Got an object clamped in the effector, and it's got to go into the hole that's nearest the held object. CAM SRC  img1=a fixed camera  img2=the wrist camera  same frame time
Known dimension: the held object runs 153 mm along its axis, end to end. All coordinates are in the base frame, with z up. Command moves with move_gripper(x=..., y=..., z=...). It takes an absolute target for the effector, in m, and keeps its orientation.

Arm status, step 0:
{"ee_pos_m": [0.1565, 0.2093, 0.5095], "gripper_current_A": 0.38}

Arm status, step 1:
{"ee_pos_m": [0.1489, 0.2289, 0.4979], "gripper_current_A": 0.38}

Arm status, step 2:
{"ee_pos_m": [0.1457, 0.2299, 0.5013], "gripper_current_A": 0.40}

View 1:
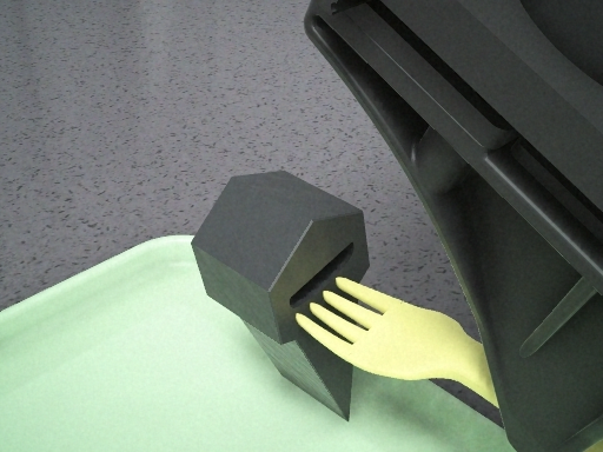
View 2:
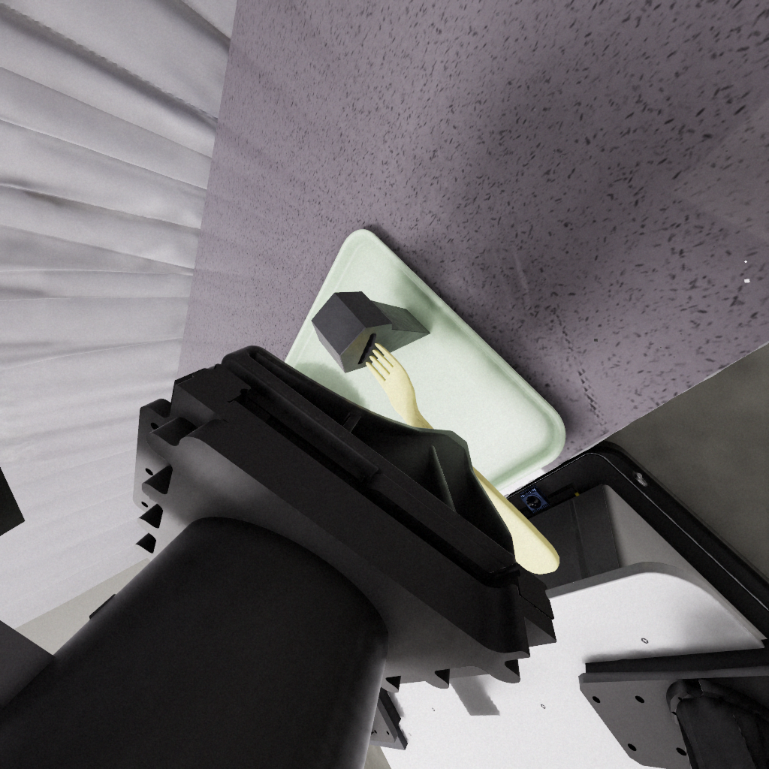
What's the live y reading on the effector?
0.2299
